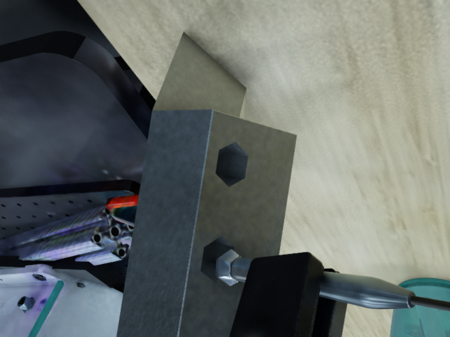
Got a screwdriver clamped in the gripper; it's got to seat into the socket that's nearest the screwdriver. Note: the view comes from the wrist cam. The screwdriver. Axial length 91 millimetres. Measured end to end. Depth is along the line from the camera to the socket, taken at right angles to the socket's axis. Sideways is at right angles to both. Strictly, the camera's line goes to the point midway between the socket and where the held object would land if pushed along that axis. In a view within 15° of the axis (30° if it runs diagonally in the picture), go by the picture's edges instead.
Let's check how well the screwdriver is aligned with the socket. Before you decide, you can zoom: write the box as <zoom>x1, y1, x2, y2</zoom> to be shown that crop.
<zoom>150, 200, 260, 310</zoom>
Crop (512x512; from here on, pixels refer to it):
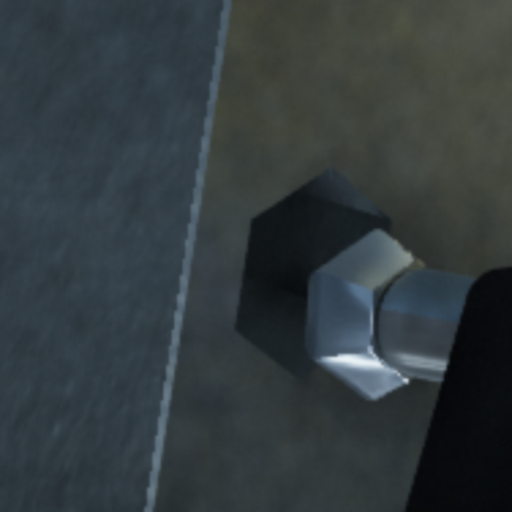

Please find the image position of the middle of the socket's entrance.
(315, 273)

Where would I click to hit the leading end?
(348, 309)

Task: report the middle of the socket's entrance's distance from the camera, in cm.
16.2 cm

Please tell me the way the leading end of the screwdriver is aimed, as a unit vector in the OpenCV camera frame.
[-0.62, 0.06, 0.78]

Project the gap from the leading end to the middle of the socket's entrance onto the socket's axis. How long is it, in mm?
6.7 mm

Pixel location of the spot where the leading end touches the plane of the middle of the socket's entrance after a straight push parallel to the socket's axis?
(288, 288)

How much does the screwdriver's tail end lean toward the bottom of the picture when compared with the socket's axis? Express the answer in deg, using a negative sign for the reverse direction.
-6.0

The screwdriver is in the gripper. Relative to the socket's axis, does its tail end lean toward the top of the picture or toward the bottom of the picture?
up

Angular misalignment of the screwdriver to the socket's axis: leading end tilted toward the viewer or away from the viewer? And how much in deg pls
7.9° away

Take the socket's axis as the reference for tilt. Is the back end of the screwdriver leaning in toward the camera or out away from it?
toward

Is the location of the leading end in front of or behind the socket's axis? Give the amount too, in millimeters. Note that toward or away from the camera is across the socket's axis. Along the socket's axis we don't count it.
2.3 mm in front
